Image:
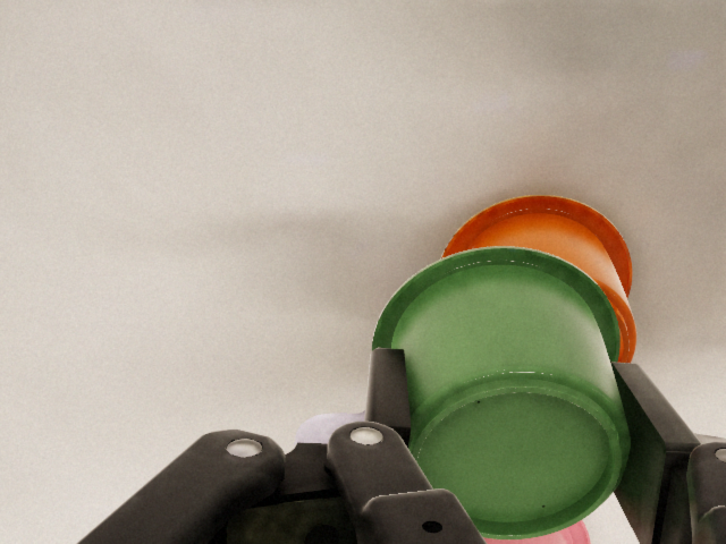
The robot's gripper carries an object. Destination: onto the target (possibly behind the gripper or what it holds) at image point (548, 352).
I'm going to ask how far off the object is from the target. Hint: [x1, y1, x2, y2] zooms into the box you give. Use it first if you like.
[296, 114, 726, 544]
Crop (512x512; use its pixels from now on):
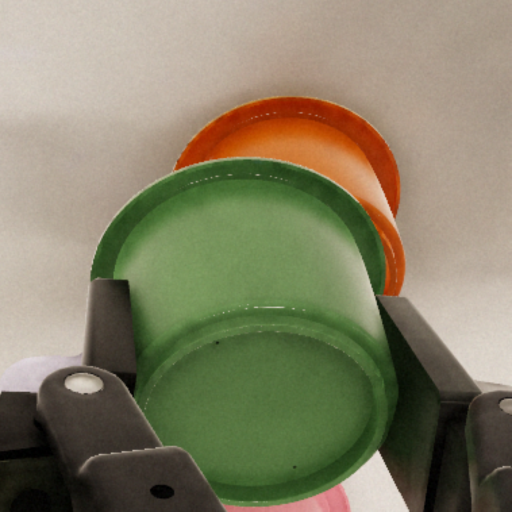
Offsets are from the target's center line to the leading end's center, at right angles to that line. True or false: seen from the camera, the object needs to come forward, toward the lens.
False
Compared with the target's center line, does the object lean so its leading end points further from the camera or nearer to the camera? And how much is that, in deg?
Nearer, 1.2 deg
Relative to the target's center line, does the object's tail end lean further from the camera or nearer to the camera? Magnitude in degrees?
Further, 1.2 deg
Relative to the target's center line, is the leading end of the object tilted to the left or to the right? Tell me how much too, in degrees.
Left, 1.7 deg
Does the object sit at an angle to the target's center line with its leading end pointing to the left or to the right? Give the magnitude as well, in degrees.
Left, 1.7 deg
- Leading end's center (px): (235, 280)
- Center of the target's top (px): (300, 284)
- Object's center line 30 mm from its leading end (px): (254, 391)
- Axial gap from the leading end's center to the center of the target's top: 5.2 mm
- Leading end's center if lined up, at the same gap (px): (304, 300)
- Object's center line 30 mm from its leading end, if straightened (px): (248, 389)
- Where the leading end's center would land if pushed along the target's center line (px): (233, 264)
